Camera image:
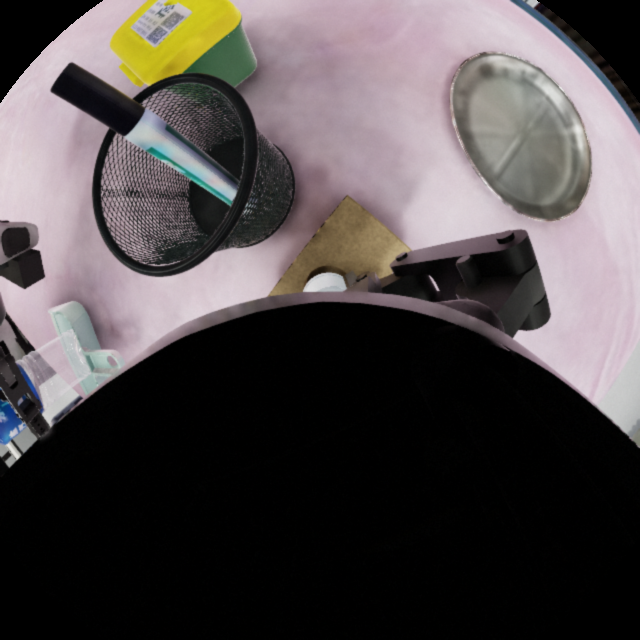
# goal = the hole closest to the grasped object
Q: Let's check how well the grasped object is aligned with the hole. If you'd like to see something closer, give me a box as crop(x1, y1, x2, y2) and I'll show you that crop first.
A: crop(270, 250, 370, 350)
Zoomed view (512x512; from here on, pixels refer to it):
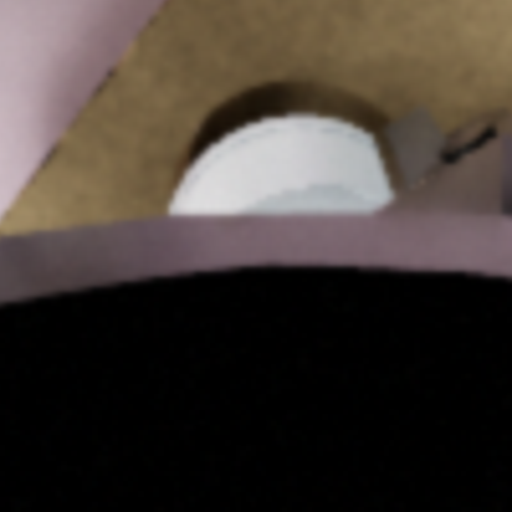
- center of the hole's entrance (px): [297, 206]
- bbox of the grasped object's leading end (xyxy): [167, 115, 421, 346]
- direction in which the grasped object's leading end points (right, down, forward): [-0.09, -0.51, 0.86]
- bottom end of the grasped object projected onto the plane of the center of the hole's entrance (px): [298, 224]
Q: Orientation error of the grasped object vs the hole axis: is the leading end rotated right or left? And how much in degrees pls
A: 14° left
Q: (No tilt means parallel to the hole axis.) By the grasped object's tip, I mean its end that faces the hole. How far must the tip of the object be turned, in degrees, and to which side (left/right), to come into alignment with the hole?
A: 14 degrees, right
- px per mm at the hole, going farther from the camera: 8.1
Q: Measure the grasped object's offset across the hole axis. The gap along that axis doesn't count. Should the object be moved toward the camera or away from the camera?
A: toward the camera
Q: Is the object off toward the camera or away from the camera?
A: away from the camera
